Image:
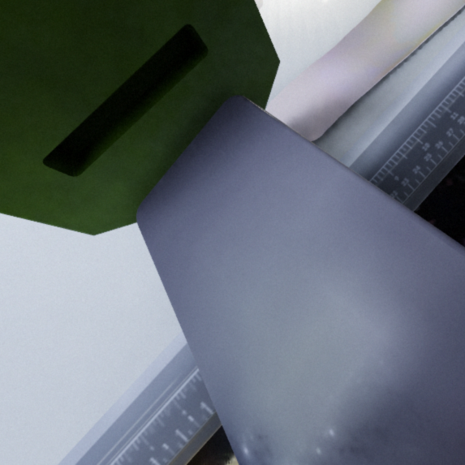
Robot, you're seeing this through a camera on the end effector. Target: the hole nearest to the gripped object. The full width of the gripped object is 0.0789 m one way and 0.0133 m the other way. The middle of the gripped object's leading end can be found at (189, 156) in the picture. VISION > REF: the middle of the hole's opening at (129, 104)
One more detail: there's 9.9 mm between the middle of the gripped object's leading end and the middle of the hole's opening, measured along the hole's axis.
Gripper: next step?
Tilt the gripped object's back end 3° left, pivoting on its leading end. Twist it 7° clockwise, as seen from its back end. Shift the gripped object 11 mm left and 34 mm to the near side. Then slide it straight in.
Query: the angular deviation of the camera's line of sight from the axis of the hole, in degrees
28
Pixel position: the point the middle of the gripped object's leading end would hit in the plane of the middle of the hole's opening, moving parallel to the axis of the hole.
(182, 145)
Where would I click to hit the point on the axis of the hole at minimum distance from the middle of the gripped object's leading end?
(134, 116)
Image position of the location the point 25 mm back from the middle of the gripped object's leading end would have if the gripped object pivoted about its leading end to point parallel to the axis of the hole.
(211, 190)
